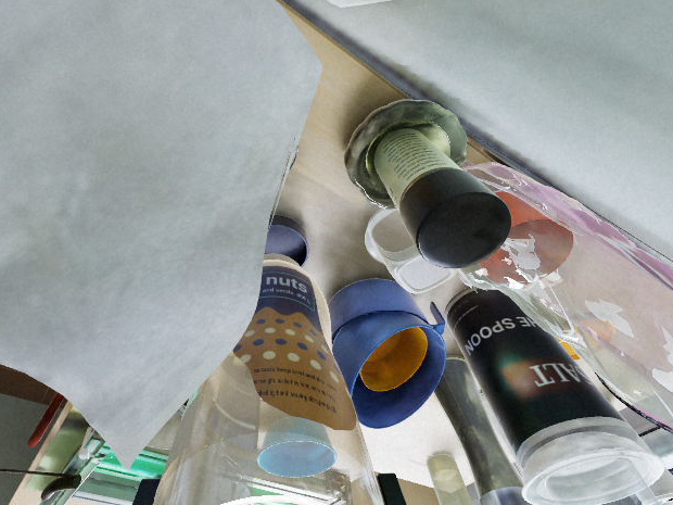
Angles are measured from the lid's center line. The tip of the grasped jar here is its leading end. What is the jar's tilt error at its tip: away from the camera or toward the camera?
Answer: The tip is off by 20° away from the camera.
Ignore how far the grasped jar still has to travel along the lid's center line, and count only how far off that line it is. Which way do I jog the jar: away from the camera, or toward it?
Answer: toward
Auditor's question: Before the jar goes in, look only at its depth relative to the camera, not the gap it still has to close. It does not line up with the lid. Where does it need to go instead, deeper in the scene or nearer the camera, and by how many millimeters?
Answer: Nearer the camera, 15.7 mm
